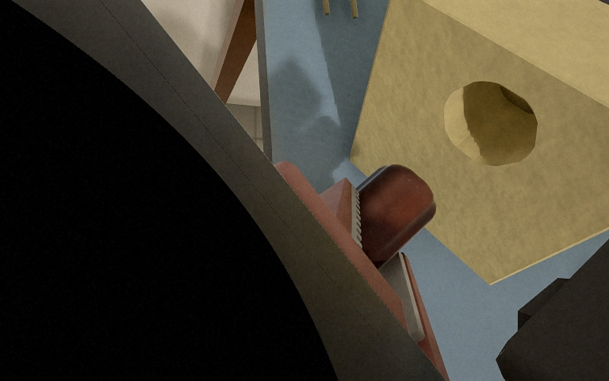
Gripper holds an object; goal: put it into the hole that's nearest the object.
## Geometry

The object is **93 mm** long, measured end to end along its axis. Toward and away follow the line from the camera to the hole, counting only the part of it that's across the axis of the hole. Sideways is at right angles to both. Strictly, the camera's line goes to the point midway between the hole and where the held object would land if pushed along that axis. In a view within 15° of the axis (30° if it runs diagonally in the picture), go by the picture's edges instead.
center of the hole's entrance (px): [485, 126]
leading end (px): [414, 185]
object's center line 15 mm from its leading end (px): [385, 211]
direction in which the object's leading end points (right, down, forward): [0.76, -0.63, 0.17]
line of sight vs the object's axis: 66°
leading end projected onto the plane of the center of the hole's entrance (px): [450, 152]
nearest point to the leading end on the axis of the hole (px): [445, 162]
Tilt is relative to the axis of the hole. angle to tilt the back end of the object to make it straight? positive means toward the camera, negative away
+11°
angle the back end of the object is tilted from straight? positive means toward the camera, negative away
-11°
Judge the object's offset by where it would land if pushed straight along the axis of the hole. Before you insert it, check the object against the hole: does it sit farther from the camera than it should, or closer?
Farther
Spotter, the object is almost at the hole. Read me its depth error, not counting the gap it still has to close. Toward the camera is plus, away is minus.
-19.9 mm
